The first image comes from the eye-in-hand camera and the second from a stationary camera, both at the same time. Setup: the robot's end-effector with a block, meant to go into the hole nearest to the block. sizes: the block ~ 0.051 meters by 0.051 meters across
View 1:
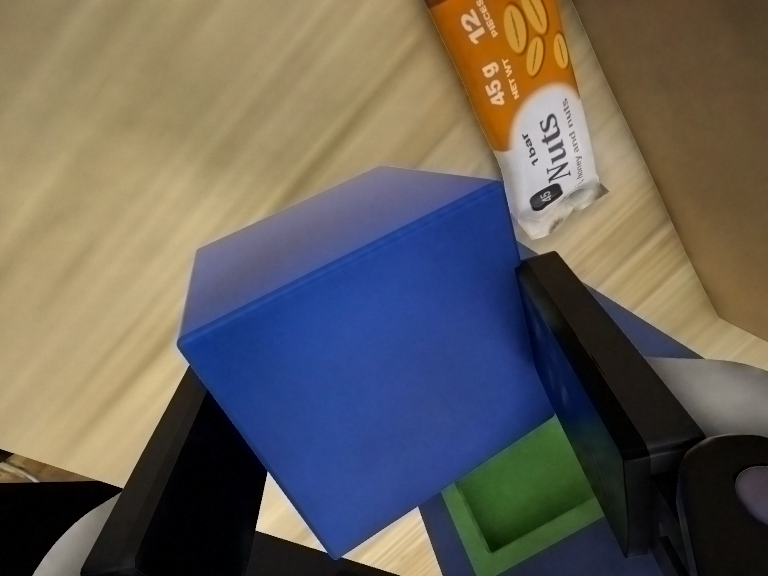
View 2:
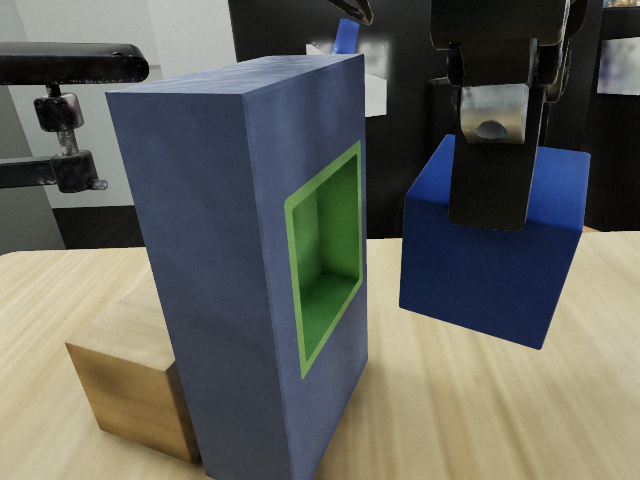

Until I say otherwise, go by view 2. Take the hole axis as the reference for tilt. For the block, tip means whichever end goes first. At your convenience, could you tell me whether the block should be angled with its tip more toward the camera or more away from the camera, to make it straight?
Toward

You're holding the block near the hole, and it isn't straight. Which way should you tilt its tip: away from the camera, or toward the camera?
toward

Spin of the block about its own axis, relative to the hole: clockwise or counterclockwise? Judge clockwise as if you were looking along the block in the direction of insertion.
counterclockwise

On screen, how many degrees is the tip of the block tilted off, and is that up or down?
5.8°, up

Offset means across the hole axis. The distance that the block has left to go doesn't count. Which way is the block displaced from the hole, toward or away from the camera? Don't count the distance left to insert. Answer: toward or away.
away

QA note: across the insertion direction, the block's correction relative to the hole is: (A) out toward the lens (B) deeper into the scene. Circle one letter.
A

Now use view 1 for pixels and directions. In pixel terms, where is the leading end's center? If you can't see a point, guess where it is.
x=400, y=409

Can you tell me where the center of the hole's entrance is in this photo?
x=528, y=407

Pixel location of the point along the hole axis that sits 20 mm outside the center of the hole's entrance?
x=511, y=359

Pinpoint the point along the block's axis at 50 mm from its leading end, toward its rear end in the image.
x=316, y=226

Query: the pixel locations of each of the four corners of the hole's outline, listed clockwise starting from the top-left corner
x=410, y=389, x=554, y=312, x=708, y=434, x=487, y=555

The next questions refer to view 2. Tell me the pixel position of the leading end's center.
x=422, y=219

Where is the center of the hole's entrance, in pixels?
x=333, y=251

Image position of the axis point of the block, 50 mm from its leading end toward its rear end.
x=563, y=250

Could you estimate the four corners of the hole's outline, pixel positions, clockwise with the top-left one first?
x=291, y=209, x=357, y=152, x=359, y=278, x=306, y=363

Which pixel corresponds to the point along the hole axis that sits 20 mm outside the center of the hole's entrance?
x=387, y=259

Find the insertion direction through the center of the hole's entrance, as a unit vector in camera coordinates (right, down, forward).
[-0.92, -0.13, 0.37]

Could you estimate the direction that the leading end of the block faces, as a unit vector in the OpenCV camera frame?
[-0.88, -0.23, 0.41]

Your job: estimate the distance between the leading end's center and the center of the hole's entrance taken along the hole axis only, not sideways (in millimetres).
25 mm

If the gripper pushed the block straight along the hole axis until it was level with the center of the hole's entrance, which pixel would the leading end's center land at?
x=360, y=212

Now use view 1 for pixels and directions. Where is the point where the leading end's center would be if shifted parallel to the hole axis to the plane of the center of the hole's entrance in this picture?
x=435, y=465

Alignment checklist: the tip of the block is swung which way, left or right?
left

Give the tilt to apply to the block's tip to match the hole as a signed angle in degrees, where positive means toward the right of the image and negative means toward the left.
+4.5°
